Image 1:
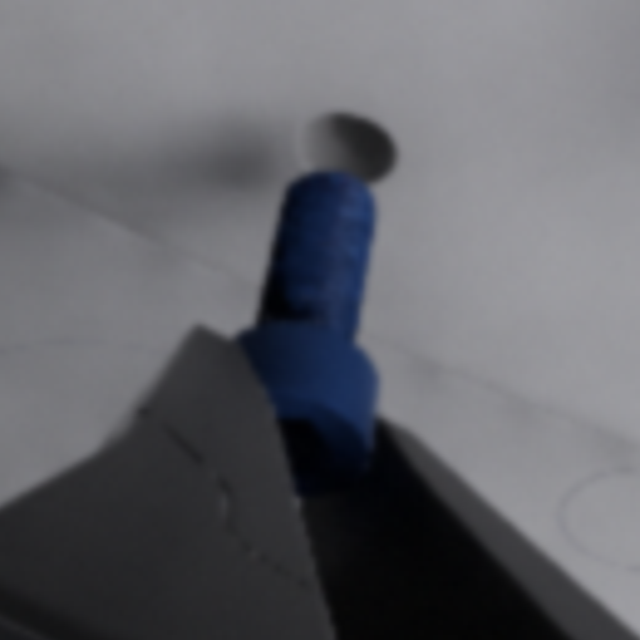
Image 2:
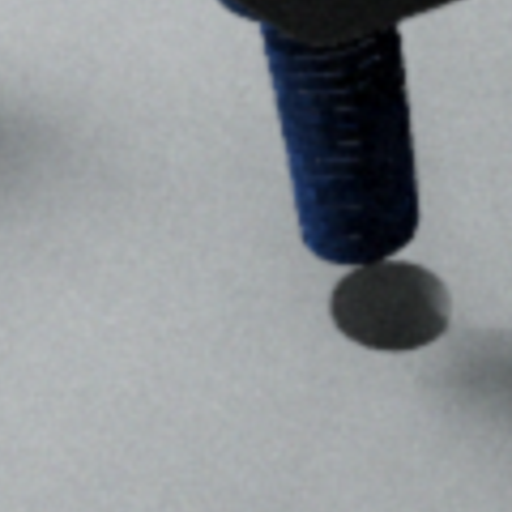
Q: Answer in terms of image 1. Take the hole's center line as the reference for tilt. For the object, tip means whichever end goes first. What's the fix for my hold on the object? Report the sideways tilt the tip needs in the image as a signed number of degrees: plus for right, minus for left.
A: 2°

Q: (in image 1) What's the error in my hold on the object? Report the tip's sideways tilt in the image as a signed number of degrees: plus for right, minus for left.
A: -2°

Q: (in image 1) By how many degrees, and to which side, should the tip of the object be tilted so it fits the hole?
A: 2° to the right

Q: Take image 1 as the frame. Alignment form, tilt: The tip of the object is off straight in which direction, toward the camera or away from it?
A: The tip is off straight by 4° away from the camera.

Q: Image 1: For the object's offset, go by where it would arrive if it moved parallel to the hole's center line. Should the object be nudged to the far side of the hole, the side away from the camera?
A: Yes

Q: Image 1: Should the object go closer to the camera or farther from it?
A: Farther
